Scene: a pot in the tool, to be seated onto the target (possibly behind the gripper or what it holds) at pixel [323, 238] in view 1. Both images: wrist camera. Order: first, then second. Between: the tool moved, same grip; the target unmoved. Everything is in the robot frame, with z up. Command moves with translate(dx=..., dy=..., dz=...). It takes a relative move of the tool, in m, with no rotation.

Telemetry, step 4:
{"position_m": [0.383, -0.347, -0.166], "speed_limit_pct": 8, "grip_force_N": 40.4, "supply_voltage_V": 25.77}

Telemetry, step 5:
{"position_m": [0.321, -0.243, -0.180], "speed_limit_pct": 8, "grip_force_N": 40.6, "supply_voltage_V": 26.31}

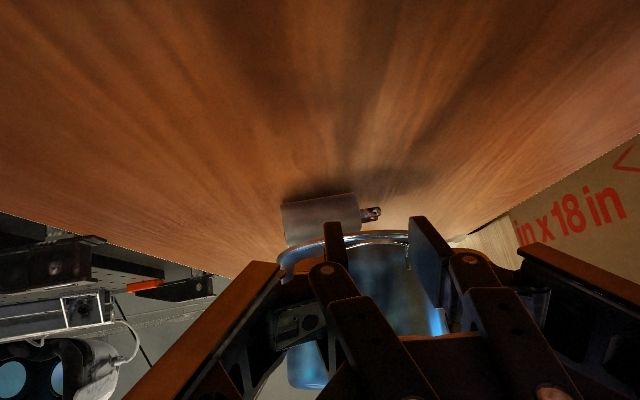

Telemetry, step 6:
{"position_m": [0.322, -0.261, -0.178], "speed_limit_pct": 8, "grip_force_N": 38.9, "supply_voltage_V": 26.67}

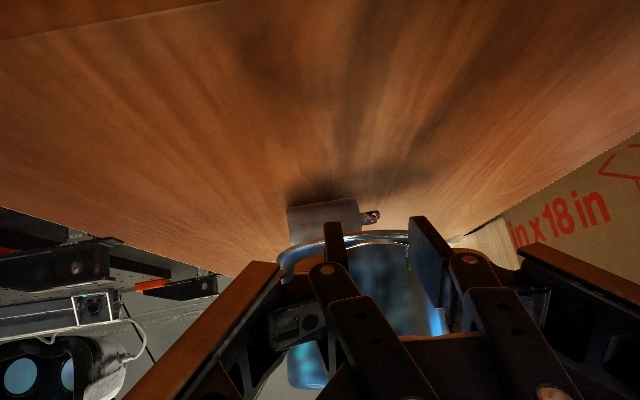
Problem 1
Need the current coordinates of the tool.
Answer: [0.322, -0.261, -0.178]
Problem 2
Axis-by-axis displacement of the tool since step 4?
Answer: [-0.061, 0.086, -0.012]
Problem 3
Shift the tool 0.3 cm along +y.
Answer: translate(dx=0.000, dy=0.003, dz=0.000)
